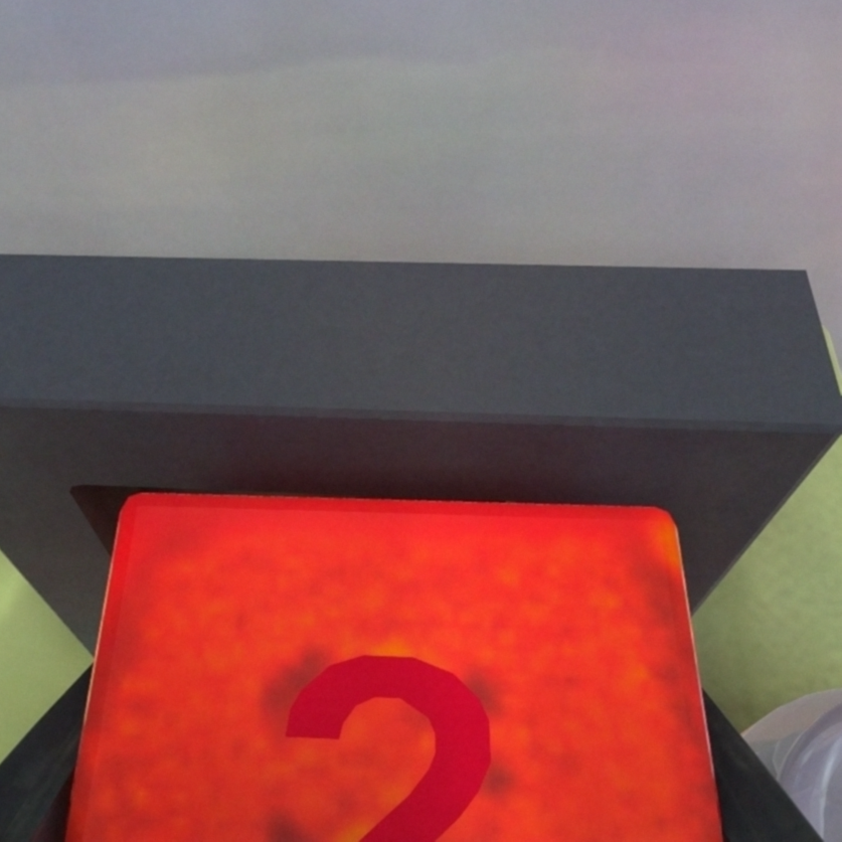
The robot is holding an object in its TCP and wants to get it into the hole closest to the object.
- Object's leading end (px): (391, 576)
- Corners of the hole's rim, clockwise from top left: (64, 483), (537, 502), (492, 646), (155, 629)
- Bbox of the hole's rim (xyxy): [64, 483, 537, 646]
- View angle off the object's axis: 73°
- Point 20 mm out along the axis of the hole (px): (301, 707)
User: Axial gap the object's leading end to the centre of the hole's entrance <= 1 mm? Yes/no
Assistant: No
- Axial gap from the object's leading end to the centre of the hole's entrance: 7 mm
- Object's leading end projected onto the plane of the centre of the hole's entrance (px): (392, 526)
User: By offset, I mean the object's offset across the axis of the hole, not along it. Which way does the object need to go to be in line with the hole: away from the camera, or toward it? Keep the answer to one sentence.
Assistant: It needs to go away from the camera.
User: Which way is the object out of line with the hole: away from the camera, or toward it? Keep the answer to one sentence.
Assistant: It is out of line toward the camera.
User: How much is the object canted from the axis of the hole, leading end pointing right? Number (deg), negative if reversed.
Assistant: -1
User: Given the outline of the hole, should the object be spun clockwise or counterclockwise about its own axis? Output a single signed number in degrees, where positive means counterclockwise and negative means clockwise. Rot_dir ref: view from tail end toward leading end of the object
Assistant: 0
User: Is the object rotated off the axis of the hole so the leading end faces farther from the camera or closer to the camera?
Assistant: Closer
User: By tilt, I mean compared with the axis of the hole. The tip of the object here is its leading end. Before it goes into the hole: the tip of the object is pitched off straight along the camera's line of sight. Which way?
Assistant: Toward the lens
